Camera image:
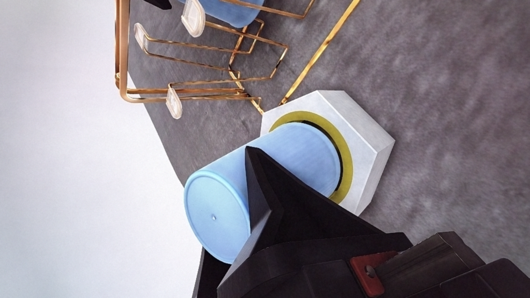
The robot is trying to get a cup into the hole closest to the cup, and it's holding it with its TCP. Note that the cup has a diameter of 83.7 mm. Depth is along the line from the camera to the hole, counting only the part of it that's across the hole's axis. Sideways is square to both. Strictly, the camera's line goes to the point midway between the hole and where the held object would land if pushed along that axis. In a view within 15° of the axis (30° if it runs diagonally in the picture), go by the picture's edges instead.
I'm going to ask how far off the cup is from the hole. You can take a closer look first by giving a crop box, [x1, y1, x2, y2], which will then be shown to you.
[90, 18, 370, 298]
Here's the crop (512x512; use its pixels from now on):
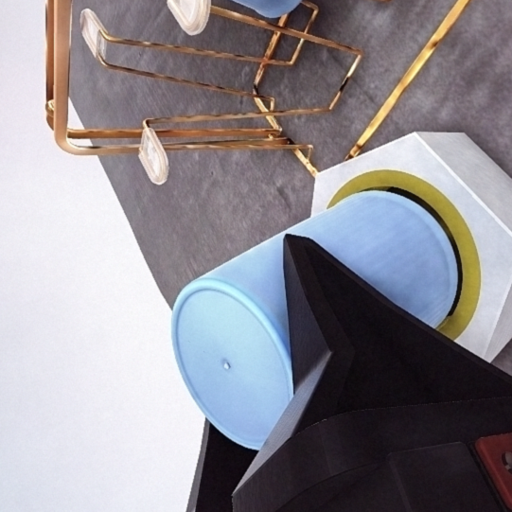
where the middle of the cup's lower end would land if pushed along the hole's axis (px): (386, 264)
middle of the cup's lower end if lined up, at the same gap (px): (377, 268)
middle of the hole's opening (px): (385, 264)
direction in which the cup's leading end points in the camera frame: [0.56, -0.22, 0.80]
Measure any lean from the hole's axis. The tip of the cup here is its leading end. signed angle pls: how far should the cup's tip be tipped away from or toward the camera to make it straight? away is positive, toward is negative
-9°
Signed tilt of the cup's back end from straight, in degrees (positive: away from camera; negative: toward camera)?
-9°
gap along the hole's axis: 8 mm
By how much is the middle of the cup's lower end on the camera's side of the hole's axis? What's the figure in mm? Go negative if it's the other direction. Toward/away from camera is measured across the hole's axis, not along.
1
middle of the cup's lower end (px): (378, 267)
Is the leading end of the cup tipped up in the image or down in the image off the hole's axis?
up
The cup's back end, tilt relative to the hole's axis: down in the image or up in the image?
down
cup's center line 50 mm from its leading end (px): (327, 300)
